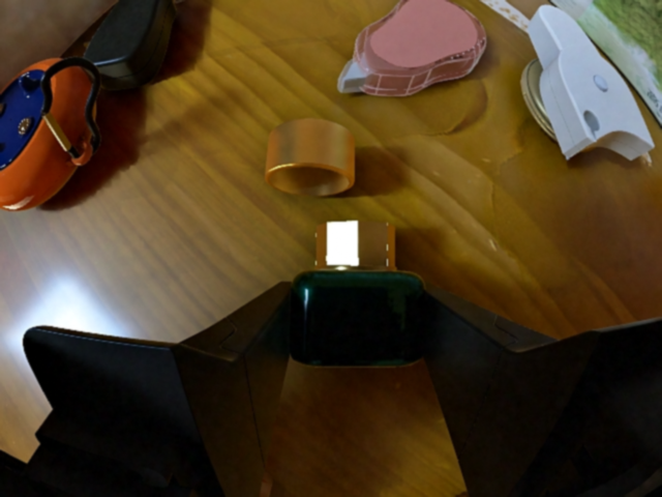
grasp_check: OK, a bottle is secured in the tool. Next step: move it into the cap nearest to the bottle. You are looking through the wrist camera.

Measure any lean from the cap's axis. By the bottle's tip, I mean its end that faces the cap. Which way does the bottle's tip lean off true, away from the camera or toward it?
Toward
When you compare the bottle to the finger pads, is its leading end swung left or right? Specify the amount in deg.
1 degree right
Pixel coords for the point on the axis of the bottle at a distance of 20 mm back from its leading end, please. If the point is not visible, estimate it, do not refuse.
(355, 286)
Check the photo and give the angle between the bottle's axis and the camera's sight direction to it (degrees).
81
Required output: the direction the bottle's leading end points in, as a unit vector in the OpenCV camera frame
[0.02, -1.00, 0.08]
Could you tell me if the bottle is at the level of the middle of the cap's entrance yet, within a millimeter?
no
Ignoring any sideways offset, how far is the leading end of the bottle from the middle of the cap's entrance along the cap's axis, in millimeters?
15 mm
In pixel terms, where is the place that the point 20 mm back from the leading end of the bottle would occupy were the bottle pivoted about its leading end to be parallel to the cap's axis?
(354, 286)
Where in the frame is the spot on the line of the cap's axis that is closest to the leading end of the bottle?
(307, 224)
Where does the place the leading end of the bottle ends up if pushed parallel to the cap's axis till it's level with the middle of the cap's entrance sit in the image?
(356, 182)
